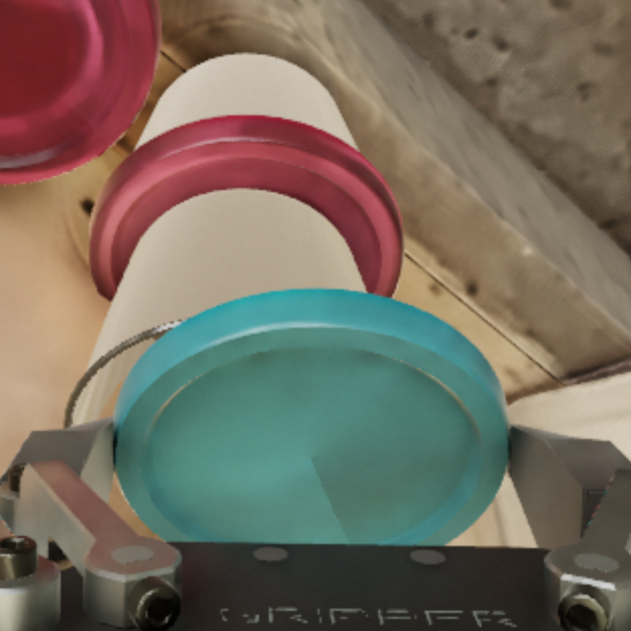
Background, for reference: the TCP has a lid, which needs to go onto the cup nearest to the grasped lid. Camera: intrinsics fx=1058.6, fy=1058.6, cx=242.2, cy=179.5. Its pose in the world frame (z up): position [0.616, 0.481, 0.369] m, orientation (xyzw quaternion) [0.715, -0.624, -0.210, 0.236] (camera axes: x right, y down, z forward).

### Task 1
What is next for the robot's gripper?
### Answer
Shift the lid 14.5 mm to the left and 7.7 mm further from the camera. Then guide it straight on.

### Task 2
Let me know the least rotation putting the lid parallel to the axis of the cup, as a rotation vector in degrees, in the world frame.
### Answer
[0, -1, 0]

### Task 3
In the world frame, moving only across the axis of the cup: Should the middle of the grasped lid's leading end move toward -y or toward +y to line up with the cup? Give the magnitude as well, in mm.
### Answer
+y, 13.1 mm

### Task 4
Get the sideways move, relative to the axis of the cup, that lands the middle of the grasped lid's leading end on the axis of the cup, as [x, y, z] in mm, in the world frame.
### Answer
[-10.0, 13.1, 0.0]

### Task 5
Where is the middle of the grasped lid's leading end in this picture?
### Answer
[309, 433]

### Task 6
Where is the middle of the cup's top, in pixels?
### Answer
[240, 445]

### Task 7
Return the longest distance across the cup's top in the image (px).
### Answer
357 px

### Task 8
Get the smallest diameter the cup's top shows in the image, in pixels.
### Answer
233 px

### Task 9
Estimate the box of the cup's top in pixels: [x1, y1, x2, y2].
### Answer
[63, 316, 419, 550]

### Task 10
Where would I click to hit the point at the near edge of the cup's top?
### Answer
[234, 316]

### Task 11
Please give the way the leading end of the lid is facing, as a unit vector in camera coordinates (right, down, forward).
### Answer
[0.01, -0.59, 0.81]

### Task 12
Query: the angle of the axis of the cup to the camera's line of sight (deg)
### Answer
50.9°

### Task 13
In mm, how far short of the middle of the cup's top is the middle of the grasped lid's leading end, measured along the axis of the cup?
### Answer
3.4 mm

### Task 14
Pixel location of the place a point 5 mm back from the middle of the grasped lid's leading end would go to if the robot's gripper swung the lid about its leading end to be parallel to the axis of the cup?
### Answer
[310, 452]

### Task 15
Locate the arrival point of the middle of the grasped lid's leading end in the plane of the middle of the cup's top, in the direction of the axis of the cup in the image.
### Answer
[308, 420]
